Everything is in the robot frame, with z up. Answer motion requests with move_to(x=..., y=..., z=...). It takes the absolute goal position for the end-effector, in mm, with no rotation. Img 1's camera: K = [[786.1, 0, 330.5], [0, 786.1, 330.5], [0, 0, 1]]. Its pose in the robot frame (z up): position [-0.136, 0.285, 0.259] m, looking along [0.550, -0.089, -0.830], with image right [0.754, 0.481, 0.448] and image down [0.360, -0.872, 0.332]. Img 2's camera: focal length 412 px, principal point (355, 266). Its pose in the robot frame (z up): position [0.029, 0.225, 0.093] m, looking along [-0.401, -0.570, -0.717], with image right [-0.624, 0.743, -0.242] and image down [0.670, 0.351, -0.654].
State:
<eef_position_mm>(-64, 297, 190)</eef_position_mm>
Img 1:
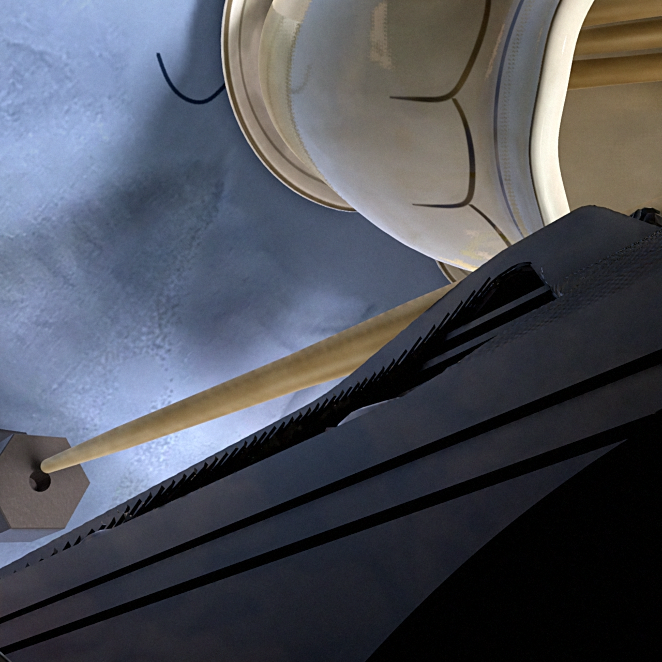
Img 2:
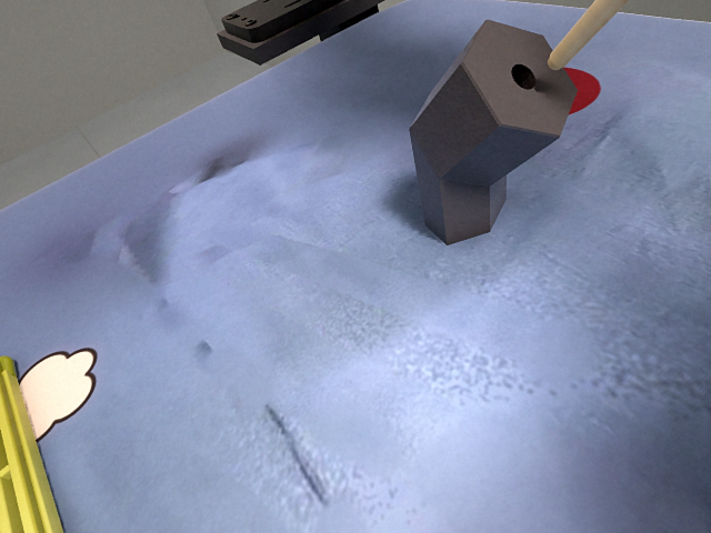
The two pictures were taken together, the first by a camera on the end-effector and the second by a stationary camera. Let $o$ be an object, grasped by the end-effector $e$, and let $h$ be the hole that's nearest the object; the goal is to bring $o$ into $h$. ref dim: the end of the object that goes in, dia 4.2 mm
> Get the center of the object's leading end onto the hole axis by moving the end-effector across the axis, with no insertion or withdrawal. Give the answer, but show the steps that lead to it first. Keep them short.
Now at (-64, 297, 190)
Move by (1, -2, 2)
x: -64 + 1 = -63
y: 297 - 2 = 295
z: 190 + 2 = 192
So: move_to(x=-63, y=295, z=192)

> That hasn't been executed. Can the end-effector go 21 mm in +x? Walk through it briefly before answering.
Now at (-64, 297, 190)
Move by (21, 0, 0)
x: -64 + 21 = -43
y: 297 + 0 = 297
z: 190 + 0 = 190
So: move_to(x=-43, y=297, z=190)
